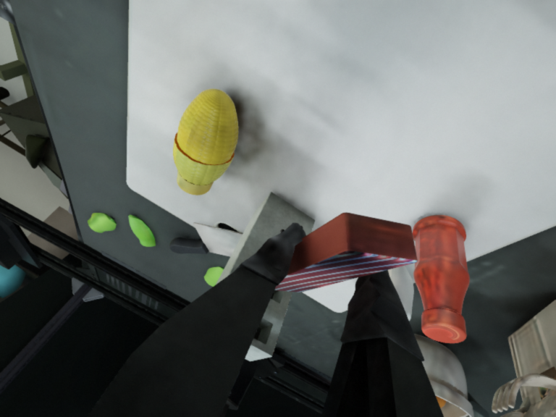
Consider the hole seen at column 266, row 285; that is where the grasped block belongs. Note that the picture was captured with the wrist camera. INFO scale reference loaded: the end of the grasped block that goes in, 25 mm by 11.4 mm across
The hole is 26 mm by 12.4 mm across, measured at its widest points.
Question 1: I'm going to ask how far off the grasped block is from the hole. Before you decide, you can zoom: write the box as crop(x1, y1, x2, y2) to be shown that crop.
crop(210, 100, 490, 380)
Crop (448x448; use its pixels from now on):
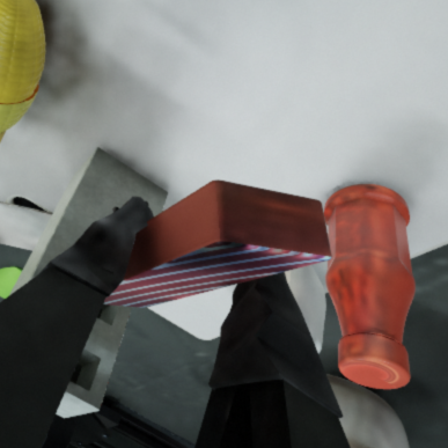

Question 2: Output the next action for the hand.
Swing the grasped block's tail end 4.5° right and 9.1° toward the top of the picture, pivoting on its leading end. Roll it 23.5° clockwise, as seen from its tail end. Move the grasped block 9.1 mm right and 8.8 mm toward the top of the picture. Then push it straight in.

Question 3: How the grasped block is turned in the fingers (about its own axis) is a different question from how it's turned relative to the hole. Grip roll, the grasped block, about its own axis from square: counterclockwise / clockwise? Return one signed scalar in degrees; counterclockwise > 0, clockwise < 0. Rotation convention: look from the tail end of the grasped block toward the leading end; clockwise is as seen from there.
+24.0
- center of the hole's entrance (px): (89, 296)
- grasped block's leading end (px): (111, 287)
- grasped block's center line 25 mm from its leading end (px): (146, 272)
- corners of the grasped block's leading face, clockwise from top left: (75, 265), (145, 273), (146, 308), (73, 302)
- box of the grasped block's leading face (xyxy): [73, 265, 146, 308]
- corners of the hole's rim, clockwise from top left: (68, 267), (121, 298), (111, 326), (56, 294)
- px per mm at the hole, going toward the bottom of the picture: 2.5
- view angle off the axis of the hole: 30.3°
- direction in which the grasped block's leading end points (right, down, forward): [-0.38, 0.38, 0.85]
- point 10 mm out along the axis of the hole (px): (100, 289)

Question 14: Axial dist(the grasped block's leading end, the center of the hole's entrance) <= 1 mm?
no
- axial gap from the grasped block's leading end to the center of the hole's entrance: 36.0 mm
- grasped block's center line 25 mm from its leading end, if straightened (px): (152, 259)
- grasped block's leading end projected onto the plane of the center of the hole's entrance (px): (67, 315)
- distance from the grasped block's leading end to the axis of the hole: 12.7 mm
